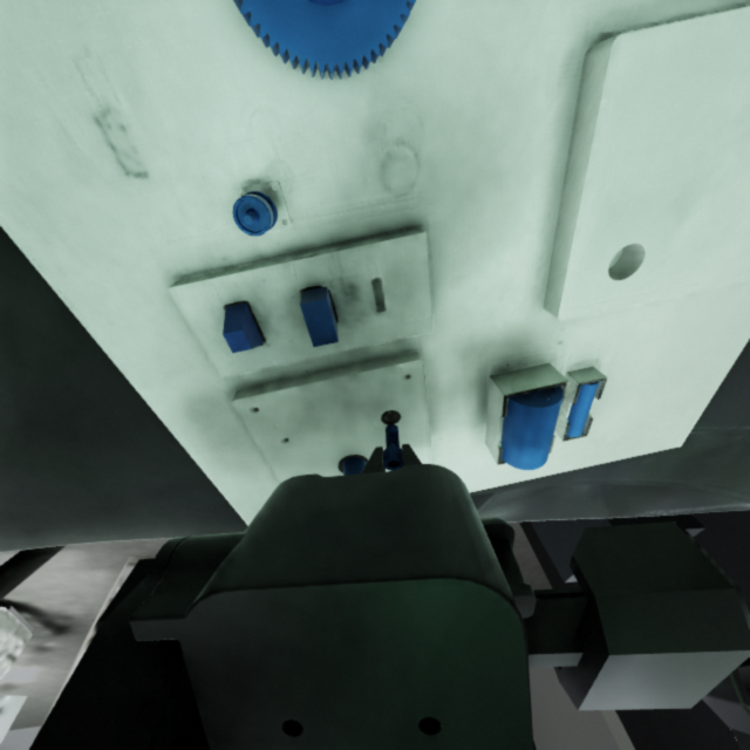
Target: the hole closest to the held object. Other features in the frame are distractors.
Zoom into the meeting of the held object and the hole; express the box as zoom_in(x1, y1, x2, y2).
zoom_in(320, 370, 440, 490)
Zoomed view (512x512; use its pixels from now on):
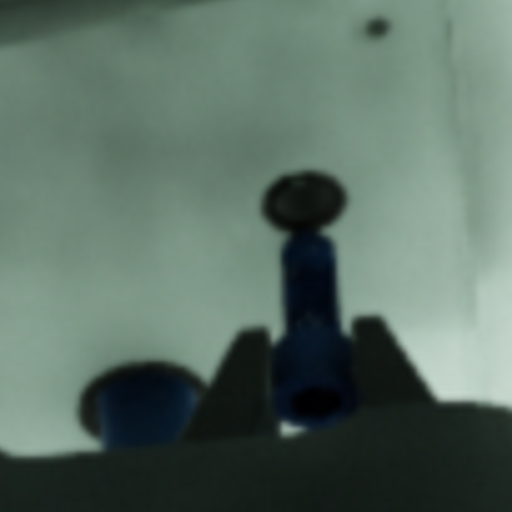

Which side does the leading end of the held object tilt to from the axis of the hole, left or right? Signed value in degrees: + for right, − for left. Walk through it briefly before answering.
Leading end at (307, 247)
20 mm back along its center line: (314, 355)
If it were straight, that would be at (333, 353)
The difference has a component of 19.2 px left
At about 7.4 px/mm, that's 19.2 / 7.4 = 2.6 mm
Its rear end leans asin(2.6 / 20) = 7° that way, so its leading end points right
=> 7

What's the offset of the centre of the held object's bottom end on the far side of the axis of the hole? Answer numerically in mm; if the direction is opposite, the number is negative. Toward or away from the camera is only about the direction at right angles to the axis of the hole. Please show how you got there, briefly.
Leading end at (307, 247), hole at (304, 202)
Gap along the axis ≈ 4.5 mm
Pushed straight in, it lands at (302, 226)
Its miss has a component of 22.5 px away from the camera
Scale that way ≈ 4.82 px/mm
Offset = 22.5 / 4.82 = 4.7 mm
=> 4.7
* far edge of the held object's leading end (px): (312, 266)
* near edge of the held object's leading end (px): (303, 228)
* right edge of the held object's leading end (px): (334, 244)
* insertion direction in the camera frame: [-0.13, -0.57, 0.81]
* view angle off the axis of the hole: 44°
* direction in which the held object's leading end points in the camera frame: [0.00, -0.58, 0.81]
